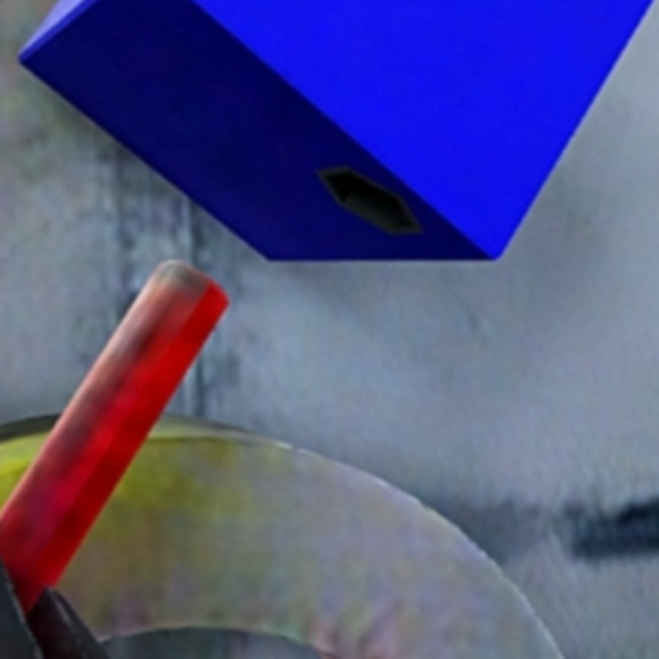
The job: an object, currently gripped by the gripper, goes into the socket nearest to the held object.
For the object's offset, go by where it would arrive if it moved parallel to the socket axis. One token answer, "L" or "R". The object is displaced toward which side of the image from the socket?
L
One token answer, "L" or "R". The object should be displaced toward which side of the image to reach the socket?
R
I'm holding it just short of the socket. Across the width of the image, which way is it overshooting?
To the left.
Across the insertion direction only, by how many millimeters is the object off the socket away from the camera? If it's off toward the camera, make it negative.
-2.5 mm
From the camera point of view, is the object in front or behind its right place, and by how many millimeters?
In front, 2.5 mm
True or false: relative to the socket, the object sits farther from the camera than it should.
False
